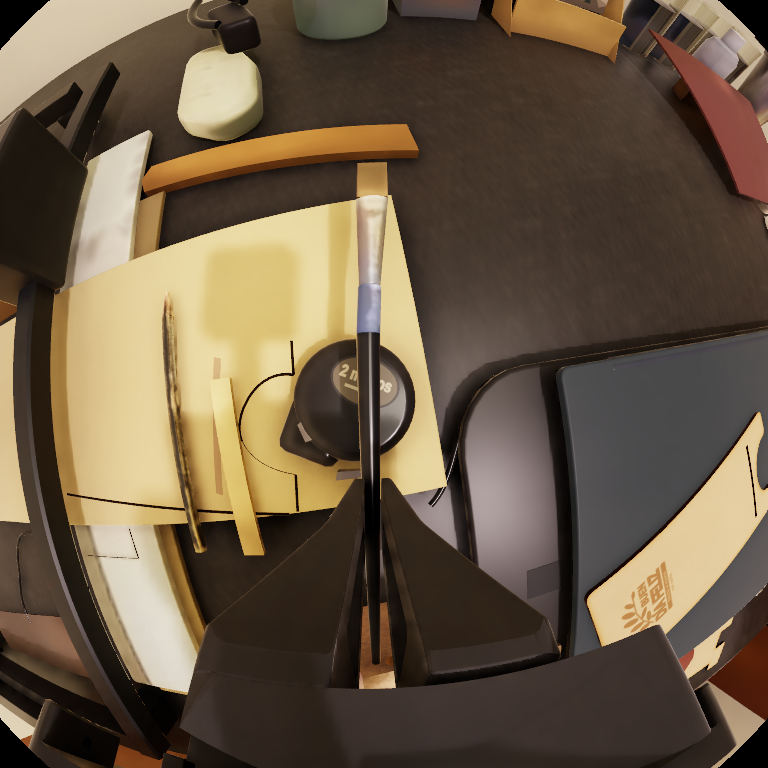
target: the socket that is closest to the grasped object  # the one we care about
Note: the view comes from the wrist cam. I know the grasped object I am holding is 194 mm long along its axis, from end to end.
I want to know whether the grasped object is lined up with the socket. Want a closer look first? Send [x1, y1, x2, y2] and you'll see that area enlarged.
[320, 580, 420, 680]
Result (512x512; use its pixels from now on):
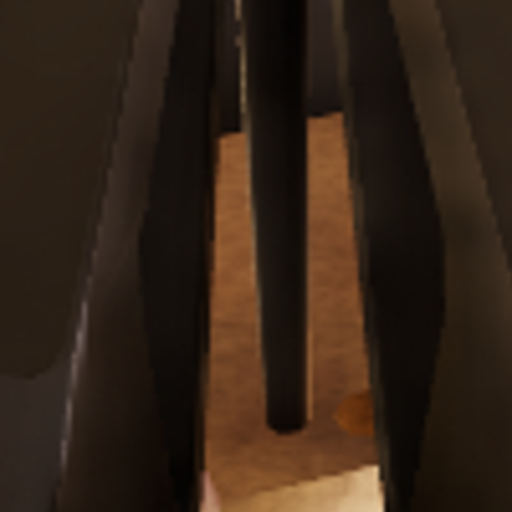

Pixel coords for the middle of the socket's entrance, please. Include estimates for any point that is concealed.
(374, 412)

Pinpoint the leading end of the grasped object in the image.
(287, 420)

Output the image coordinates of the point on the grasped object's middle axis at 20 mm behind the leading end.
(283, 236)

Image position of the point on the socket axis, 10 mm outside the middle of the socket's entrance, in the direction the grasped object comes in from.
(365, 322)

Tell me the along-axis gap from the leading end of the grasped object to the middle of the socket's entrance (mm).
2.1 mm

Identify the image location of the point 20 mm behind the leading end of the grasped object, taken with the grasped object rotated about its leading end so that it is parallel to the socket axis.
(262, 229)

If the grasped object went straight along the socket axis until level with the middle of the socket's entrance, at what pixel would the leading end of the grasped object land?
(289, 438)

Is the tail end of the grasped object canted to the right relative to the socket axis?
Yes

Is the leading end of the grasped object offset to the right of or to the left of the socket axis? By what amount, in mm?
Left, 6.8 mm

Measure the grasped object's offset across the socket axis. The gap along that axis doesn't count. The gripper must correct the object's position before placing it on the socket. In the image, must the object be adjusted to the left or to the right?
To the right

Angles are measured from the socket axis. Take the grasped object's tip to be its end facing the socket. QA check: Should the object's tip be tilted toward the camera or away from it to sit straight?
The tip should be tilted 3° toward the camera.

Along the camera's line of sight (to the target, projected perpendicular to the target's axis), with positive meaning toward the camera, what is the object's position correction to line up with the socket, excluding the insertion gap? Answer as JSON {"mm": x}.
{"mm": -2.3}

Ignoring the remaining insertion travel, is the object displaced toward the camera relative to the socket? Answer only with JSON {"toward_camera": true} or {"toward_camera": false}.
{"toward_camera": true}
